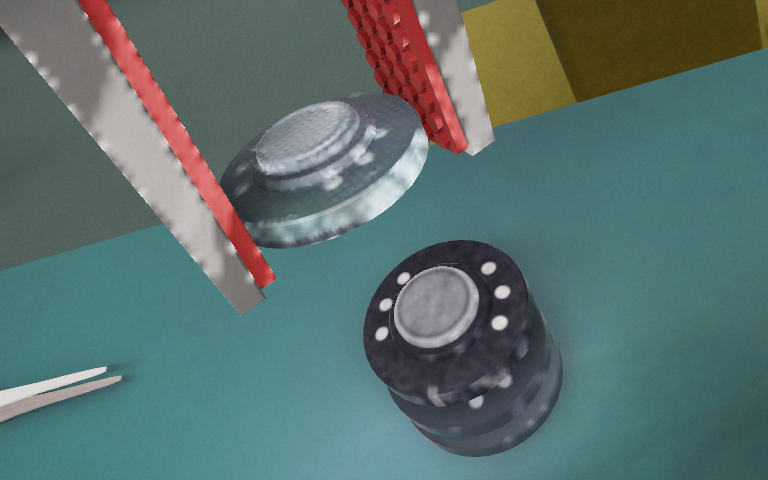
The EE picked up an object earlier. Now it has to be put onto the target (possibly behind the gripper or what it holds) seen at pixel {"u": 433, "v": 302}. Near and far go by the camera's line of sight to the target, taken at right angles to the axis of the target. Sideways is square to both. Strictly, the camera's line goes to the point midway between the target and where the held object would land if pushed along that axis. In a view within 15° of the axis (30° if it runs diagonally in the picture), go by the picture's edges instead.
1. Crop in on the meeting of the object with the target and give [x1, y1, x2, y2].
[160, 0, 520, 360]
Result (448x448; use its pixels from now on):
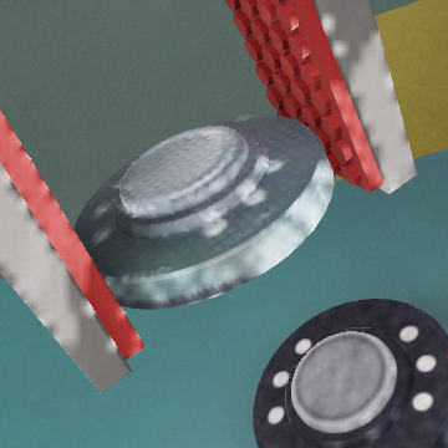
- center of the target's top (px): (339, 376)
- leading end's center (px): (208, 221)
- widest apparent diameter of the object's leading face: 267 px
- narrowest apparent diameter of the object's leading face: 134 px
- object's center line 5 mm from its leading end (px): (194, 191)
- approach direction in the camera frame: [0.43, 0.54, 0.73]
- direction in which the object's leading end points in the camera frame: [0.35, 0.74, 0.57]
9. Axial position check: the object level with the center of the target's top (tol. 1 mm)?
no
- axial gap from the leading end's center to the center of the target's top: 39 mm
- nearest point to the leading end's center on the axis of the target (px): (225, 233)
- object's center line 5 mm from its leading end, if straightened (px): (190, 198)
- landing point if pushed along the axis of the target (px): (324, 363)
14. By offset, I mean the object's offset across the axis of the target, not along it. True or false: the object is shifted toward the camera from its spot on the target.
False
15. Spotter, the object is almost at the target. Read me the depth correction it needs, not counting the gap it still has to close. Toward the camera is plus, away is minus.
+4 mm
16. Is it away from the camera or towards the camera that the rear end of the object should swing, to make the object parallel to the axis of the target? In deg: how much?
towards, 10.8 deg
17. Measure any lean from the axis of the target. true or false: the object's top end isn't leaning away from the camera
false
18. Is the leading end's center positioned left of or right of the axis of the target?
left
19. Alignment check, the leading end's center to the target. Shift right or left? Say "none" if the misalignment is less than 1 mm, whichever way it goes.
none
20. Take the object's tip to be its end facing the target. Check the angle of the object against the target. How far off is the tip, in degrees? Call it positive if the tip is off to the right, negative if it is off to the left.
-11.1°
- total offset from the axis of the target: 4 mm
